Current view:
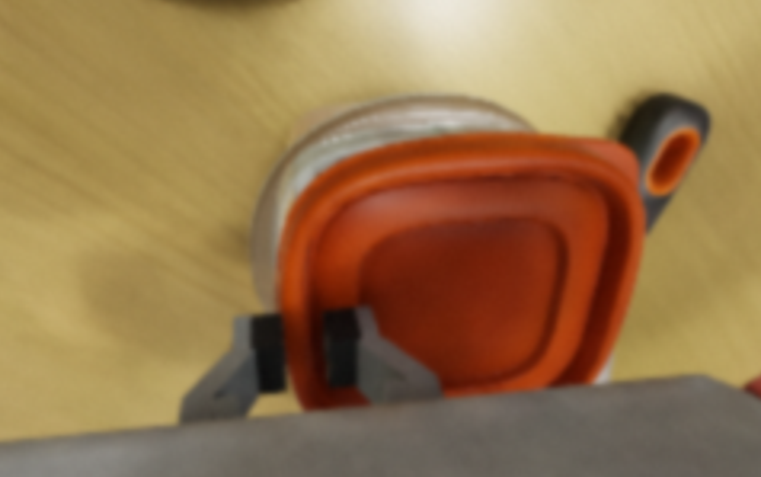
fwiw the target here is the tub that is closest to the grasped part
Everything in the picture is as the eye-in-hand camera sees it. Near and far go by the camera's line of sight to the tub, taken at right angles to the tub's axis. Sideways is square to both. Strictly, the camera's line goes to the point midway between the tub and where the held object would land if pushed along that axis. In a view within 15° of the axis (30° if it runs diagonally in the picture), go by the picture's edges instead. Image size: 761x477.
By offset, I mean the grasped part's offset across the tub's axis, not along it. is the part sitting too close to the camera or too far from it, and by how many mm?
too close to the camera, 5 mm
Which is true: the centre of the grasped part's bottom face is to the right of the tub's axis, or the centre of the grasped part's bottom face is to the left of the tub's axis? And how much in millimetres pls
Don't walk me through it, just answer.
right, 8 mm
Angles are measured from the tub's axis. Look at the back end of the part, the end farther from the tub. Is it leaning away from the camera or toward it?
Toward it
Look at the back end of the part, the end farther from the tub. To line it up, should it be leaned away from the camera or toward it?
Away
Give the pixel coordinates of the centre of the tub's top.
(418, 268)
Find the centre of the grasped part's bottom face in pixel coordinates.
(456, 293)
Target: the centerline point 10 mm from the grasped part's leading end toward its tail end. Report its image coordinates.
(467, 312)
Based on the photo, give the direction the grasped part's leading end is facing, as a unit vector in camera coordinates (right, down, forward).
[-0.11, -0.48, 0.87]
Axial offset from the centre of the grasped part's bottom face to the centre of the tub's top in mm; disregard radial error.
26 mm
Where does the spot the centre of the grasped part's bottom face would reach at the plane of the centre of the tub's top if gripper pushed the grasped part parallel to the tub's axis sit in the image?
(432, 249)
